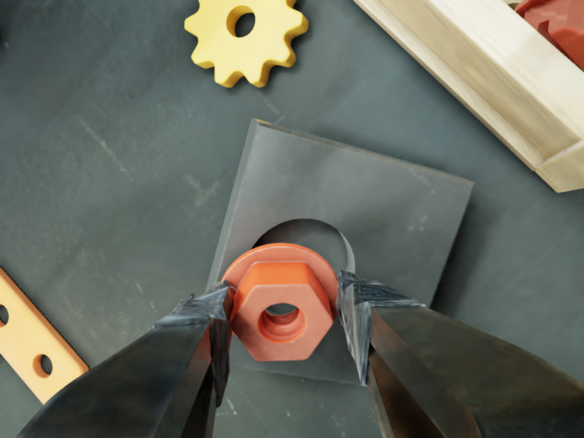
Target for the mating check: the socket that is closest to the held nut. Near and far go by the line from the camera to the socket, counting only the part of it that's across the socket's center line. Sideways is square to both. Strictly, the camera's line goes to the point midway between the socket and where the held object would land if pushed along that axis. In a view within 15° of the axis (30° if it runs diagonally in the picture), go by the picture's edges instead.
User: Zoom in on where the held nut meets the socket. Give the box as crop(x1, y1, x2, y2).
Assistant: crop(120, 60, 470, 410)
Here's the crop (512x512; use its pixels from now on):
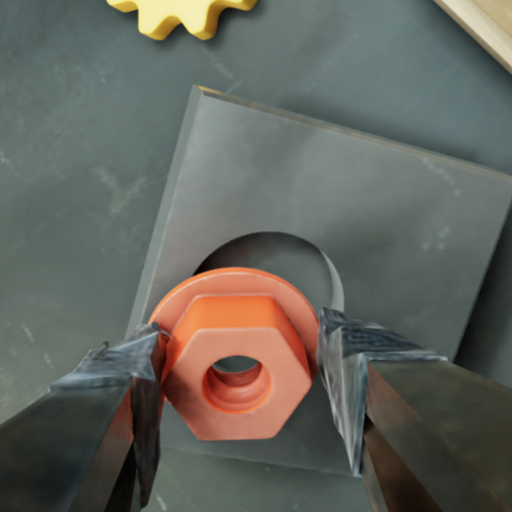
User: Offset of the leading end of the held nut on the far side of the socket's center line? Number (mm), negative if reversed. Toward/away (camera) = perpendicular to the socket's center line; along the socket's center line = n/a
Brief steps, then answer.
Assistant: Leading end at (233, 344), socket at (264, 311)
Gap along the axis ≈ 22.3 mm
Pushed straight in, it lands at (214, 303)
Its miss has a component of 30.9 px toward the camera
Scale that way ≈ 4.1 px/mm
Offset = 30.9 / 4.1 = 7.5 mm
Final answer: -7.5
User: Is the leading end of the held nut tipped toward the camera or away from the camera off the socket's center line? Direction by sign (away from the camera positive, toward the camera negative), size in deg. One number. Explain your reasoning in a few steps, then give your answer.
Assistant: Leading end at (233, 344)
10 mm back along its center line: (235, 374)
If it were straight, that would be at (243, 367)
The difference has a component of 2.9 px away from the camera
At about 4.89 px/mm, that's 2.9 / 4.89 = 0.6 mm
Its tail end leans asin(0.6 / 10) = 3° that way, so its leading end points toward the camera
Final answer: -3
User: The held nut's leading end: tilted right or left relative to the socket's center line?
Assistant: right
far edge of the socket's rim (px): (298, 376)
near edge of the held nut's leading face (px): (193, 274)
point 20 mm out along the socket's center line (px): (286, 348)
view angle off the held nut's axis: 32°
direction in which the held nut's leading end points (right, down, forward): [-0.06, -0.41, 0.91]
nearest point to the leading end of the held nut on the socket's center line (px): (289, 353)
